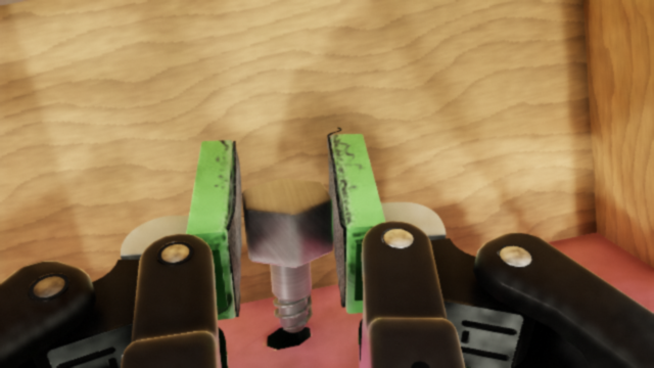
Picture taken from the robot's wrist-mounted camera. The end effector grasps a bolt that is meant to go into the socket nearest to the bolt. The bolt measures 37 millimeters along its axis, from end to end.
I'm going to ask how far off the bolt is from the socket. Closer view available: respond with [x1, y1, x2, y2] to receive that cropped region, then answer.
[160, 148, 380, 368]
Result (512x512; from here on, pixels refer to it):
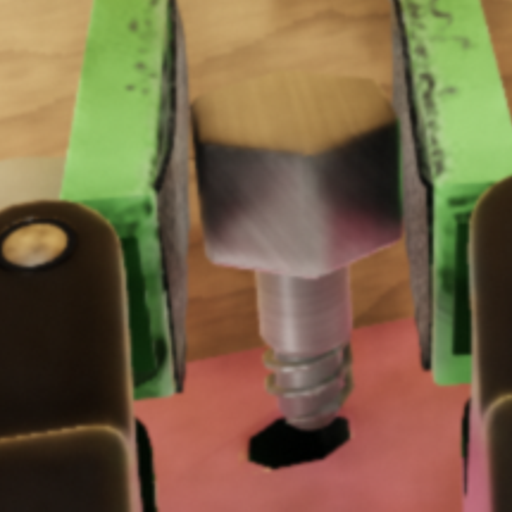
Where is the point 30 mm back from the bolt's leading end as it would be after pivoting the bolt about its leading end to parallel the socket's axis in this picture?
(256, 162)
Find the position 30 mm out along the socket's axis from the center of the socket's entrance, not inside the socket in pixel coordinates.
(241, 181)
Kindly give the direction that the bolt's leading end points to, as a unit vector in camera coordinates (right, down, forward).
[0.03, 0.93, 0.36]
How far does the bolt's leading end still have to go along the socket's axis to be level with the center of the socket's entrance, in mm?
1.9 mm
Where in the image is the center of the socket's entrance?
(297, 433)
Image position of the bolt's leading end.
(311, 417)
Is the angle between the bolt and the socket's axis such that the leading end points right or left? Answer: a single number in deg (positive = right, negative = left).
-7.3
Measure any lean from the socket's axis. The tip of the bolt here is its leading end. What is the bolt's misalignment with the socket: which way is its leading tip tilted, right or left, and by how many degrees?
Left, 7.3 degrees
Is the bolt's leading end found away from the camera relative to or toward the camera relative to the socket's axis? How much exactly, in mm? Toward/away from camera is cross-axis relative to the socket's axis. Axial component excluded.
toward, 0.6 mm
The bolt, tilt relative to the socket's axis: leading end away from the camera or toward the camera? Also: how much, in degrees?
away, 7.2 degrees
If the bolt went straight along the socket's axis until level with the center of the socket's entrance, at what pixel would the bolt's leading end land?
(314, 432)
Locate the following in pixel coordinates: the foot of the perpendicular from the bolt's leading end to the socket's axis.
(294, 418)
